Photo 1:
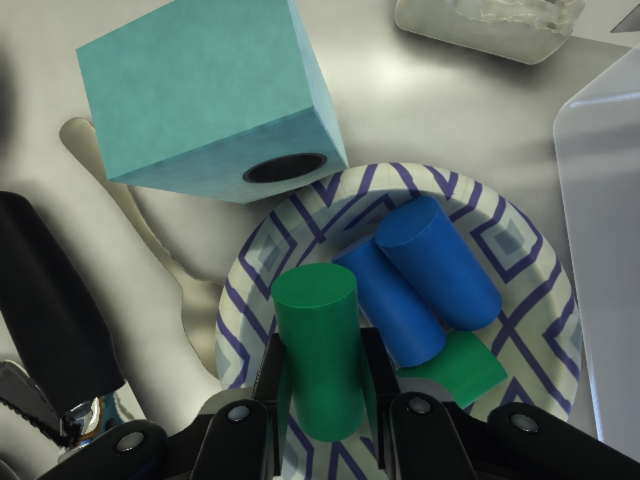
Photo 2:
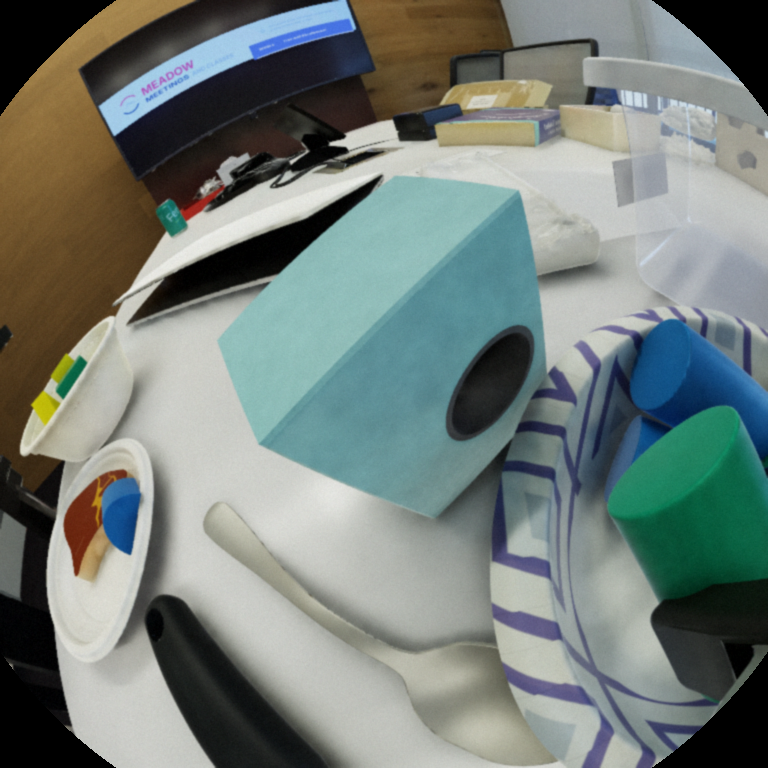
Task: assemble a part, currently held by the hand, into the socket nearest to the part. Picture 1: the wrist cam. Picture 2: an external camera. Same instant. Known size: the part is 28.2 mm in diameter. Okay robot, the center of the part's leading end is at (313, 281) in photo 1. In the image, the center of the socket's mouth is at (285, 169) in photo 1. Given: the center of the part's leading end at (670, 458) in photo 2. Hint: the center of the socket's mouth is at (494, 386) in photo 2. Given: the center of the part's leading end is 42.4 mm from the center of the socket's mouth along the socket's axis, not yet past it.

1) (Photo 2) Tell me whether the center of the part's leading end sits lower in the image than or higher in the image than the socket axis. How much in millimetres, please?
higher, 9.1 mm
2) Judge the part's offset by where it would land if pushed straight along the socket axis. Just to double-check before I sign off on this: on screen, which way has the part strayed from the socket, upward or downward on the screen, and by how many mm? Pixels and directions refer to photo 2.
Upward, 9.1 mm
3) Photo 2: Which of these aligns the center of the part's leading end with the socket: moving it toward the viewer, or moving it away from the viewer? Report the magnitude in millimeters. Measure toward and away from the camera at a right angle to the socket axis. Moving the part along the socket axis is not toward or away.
away, 12.8 mm
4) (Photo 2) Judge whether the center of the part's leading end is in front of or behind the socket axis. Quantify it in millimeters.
in front, 12.8 mm
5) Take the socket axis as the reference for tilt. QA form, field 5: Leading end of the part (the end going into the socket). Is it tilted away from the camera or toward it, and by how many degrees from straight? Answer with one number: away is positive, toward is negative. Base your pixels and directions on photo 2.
-16°
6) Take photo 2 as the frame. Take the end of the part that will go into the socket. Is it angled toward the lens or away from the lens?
Toward the lens
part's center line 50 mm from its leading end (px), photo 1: (328, 392)
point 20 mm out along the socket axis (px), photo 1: (298, 220)
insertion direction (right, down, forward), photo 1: [-0.24, -0.97, 0.01]
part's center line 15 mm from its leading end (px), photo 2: (704, 522)
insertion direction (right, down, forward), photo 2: [-0.56, -0.51, 0.65]
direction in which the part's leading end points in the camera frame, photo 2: [-0.53, -0.77, 0.34]
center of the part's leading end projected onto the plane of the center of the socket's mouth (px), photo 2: (494, 339)
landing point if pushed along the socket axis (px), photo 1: (282, 157)
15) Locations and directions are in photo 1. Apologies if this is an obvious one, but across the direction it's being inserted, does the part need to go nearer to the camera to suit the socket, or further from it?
further
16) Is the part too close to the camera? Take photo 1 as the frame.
Yes.
